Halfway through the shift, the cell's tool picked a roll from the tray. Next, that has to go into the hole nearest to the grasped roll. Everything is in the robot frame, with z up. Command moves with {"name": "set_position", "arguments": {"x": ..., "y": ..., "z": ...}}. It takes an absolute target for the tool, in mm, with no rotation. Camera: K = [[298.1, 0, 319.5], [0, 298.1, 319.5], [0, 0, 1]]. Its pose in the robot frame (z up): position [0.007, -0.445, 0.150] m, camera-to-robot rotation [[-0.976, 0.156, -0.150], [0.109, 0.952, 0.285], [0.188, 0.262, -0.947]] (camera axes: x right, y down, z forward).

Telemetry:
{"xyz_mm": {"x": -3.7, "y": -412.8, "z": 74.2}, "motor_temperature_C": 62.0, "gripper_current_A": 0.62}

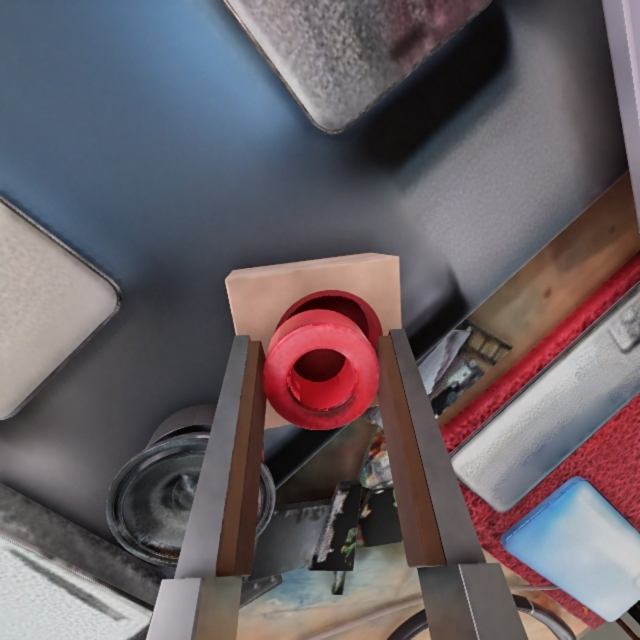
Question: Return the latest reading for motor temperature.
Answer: 62.0 C
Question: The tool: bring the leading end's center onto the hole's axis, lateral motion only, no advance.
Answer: {"name": "set_position", "arguments": {"x": -8.8, "y": -413.0, "z": 74.2}}
